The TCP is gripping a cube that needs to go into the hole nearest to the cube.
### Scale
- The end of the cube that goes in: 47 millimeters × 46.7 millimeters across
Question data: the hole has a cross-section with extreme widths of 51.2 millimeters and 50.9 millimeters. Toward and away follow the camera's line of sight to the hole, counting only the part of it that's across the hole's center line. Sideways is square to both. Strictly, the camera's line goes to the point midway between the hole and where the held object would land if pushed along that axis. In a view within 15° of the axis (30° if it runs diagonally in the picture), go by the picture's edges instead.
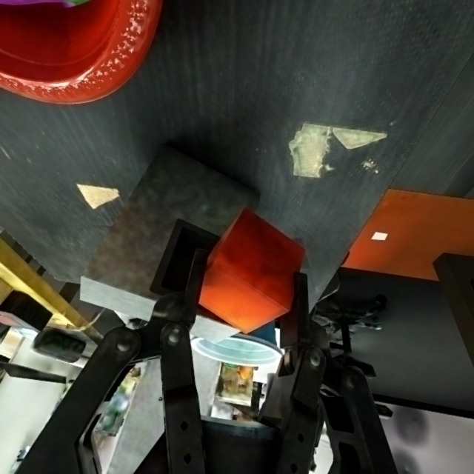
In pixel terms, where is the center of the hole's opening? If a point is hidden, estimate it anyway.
[205, 267]

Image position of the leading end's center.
[229, 286]

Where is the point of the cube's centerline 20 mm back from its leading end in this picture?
[243, 274]

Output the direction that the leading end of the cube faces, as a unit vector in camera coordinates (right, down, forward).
[-0.46, 0.52, 0.72]

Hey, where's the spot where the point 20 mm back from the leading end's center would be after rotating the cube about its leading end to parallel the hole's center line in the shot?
[243, 275]

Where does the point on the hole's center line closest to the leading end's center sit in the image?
[209, 262]

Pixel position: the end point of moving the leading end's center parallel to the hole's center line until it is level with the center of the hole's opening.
[225, 290]

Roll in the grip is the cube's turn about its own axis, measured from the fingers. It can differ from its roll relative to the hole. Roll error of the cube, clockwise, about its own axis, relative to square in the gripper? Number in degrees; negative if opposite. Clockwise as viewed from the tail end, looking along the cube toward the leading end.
18

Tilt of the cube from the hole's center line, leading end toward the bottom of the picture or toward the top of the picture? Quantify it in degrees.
1° down

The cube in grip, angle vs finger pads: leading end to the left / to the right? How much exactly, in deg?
11° left

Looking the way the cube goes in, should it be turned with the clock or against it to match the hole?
Against it

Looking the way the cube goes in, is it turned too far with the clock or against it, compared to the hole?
With it

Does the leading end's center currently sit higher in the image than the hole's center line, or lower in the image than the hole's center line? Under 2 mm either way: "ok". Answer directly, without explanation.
lower

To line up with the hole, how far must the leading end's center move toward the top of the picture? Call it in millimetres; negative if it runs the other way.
21.3
